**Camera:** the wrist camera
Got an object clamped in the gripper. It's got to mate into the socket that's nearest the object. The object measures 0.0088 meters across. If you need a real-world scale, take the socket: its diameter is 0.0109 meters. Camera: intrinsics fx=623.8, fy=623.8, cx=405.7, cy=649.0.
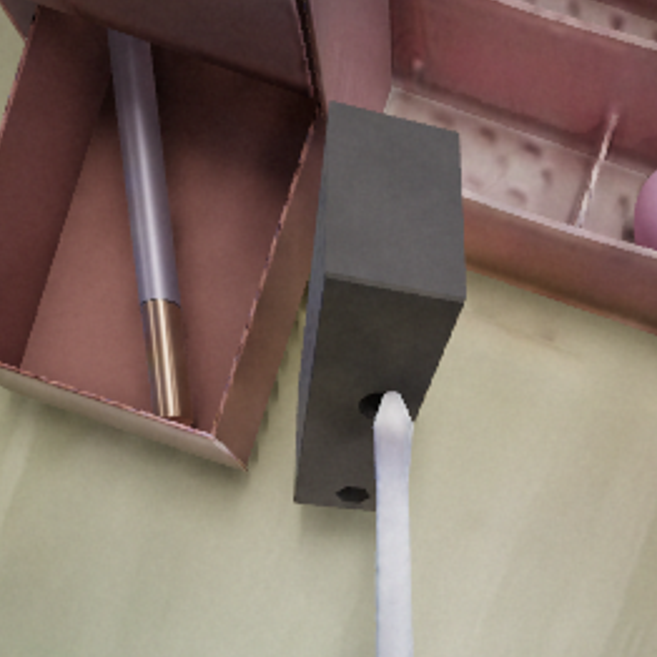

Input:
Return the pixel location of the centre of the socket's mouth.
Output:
(381, 407)
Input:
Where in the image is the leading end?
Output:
(392, 397)
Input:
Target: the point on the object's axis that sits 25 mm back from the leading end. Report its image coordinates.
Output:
(392, 494)
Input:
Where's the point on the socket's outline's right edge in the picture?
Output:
(404, 407)
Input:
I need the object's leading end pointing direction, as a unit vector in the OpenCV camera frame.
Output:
[-0.01, -0.95, 0.32]
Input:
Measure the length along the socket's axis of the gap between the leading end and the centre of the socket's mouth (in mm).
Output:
2
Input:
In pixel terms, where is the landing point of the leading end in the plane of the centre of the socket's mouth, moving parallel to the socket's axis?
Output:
(392, 388)
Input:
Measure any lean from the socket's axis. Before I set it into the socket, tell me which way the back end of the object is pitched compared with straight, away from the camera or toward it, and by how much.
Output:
Toward the camera by 4°
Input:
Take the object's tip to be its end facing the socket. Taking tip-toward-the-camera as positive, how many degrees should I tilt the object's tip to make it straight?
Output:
4 degrees
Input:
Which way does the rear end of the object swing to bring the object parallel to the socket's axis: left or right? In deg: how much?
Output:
0°
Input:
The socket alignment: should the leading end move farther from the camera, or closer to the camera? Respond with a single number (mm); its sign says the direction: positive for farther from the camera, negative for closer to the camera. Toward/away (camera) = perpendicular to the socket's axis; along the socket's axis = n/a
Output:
+7
